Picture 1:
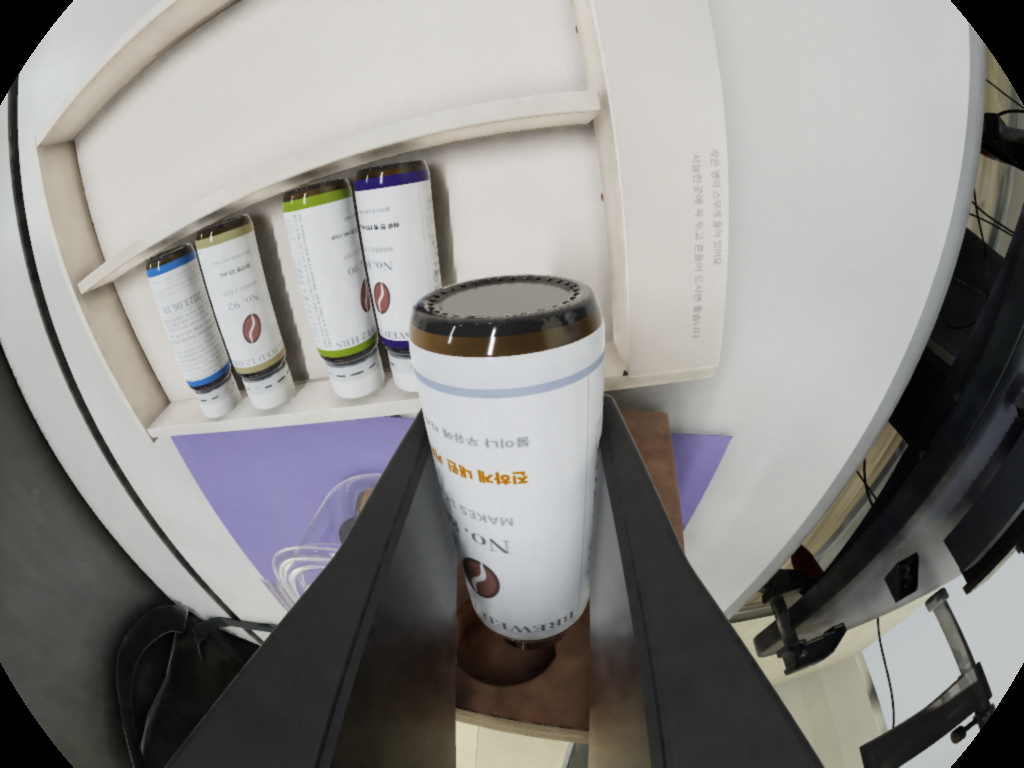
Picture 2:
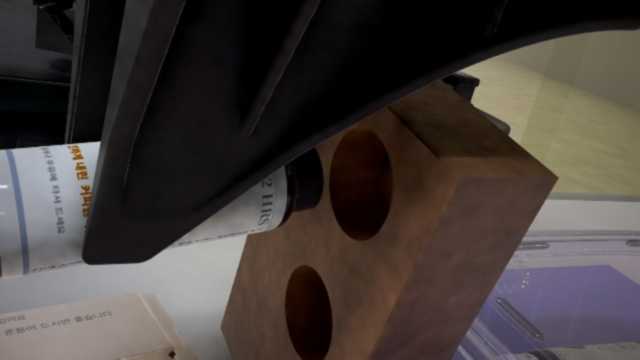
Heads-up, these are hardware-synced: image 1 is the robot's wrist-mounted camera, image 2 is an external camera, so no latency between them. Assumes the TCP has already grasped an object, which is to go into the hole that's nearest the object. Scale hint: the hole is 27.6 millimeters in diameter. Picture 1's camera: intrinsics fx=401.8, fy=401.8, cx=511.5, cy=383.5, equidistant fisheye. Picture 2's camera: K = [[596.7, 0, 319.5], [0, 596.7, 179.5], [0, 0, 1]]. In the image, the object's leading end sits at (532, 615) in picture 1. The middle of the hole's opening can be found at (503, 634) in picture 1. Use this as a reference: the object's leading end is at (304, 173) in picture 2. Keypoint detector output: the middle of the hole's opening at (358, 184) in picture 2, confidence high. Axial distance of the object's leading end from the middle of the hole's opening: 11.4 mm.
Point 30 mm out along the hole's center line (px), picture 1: (498, 578)
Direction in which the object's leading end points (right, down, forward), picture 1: [0.08, 0.89, 0.46]
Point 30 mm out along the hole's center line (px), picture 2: (243, 184)
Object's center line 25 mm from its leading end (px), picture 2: (206, 186)
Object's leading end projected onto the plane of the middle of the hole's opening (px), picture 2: (344, 174)
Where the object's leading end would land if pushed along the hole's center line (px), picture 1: (531, 633)
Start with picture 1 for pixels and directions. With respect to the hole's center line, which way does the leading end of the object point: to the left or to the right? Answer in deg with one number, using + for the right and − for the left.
3.4
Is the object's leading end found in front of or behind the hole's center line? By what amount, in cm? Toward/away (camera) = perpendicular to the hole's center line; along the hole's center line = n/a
0.01 cm behind
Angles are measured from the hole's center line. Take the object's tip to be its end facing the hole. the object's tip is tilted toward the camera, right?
yes
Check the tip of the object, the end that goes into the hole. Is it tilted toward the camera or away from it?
Toward the camera
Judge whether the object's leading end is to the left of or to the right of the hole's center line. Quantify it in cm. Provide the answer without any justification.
0.68 cm right
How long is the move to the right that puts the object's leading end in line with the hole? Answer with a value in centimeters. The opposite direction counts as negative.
-0.68
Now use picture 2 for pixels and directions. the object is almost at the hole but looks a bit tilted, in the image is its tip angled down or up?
its tip is angled up.
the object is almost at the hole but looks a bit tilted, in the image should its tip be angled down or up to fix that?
its tip should be angled down.
